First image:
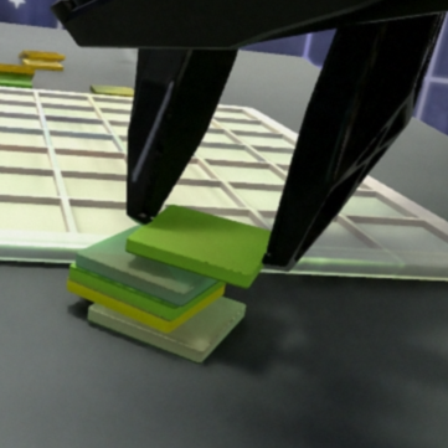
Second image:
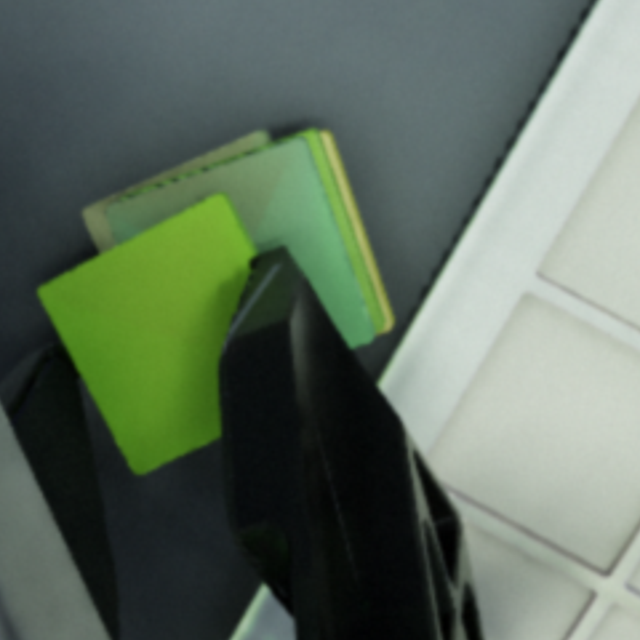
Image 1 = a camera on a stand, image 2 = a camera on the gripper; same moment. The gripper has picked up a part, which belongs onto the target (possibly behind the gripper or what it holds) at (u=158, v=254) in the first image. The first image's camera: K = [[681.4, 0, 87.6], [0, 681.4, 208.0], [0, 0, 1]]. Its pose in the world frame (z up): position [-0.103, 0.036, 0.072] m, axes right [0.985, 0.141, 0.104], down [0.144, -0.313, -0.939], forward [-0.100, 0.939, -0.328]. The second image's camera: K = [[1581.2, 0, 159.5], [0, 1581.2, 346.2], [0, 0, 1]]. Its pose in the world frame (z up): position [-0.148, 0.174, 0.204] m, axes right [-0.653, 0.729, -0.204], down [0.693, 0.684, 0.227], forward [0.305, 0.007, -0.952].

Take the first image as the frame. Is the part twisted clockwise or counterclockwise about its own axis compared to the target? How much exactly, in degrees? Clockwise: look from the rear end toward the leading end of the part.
counterclockwise, 8°
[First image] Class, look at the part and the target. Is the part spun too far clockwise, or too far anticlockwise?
anticlockwise
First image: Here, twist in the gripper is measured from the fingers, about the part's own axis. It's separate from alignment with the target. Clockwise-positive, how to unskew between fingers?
+6°
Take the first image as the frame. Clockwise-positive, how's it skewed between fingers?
-6°
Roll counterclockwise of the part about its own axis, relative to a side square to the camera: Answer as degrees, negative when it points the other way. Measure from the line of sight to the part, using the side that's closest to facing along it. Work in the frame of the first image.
-14
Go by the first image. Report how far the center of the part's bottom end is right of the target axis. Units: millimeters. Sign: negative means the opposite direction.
10
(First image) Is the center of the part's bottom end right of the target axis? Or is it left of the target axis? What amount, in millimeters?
right, 10 mm
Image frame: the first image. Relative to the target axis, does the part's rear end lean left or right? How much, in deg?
0°
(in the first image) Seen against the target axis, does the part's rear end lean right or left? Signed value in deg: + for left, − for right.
0
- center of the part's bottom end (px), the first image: [204, 248]
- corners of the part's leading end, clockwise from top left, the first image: [123, 251], [169, 215], [278, 246], [247, 290]
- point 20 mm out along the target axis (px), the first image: [171, 167]
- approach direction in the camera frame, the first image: [-0.10, 0.94, 0.33]
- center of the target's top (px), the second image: [237, 274]
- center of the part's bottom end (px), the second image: [182, 333]
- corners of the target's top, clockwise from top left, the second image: [100, 207], [303, 134], [377, 341], [176, 406]
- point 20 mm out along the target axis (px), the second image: [209, 307]
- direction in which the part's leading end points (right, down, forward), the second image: [0.23, -0.21, 0.95]
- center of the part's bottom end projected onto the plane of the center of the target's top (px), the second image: [187, 327]
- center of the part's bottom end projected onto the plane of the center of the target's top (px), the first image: [202, 261]
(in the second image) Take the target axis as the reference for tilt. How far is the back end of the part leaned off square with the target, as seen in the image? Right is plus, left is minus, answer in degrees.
-2°
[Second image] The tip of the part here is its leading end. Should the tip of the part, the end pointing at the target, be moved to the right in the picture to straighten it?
No
